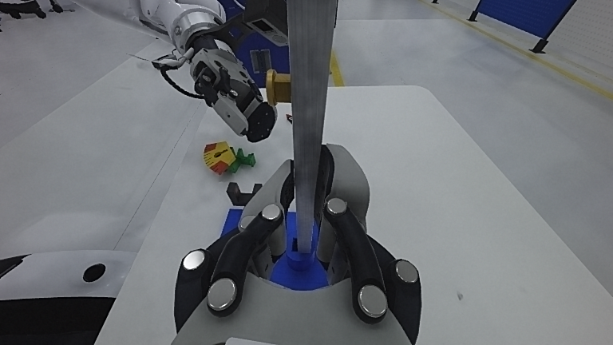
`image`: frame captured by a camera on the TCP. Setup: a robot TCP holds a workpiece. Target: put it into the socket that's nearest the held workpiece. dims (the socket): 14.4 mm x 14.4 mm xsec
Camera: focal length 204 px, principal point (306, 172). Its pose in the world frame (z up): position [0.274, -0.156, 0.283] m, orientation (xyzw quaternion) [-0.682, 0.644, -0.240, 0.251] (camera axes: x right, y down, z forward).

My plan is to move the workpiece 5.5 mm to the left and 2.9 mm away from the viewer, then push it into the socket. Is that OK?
Yes. It's already straight, so go ahead.
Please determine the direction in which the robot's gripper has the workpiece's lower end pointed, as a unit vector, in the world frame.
[0.03, 0.02, -1.00]
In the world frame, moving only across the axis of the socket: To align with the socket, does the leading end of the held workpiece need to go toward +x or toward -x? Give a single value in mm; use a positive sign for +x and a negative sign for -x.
+2.3
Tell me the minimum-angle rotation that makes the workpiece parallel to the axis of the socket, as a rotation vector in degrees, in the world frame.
[-1, 2, 0]
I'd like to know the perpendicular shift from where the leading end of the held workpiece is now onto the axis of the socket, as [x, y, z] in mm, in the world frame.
[2.3, 5.7, 0.0]
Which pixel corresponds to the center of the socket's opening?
(299, 244)
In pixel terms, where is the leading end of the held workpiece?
(304, 246)
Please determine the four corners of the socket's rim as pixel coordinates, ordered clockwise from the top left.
(293, 238), (306, 238), (305, 251), (292, 251)
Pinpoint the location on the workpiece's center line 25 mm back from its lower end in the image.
(304, 238)
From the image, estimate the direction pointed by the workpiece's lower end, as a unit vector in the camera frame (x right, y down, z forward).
[-0.02, 0.63, 0.78]
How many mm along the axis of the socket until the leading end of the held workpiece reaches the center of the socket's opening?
Can't tell exactly at this size: about 0 to 7 mm. A closer look would help.
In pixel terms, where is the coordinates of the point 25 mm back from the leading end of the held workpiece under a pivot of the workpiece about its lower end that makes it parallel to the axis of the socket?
(304, 237)
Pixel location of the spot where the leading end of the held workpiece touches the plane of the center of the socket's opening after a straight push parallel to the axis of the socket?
(304, 247)
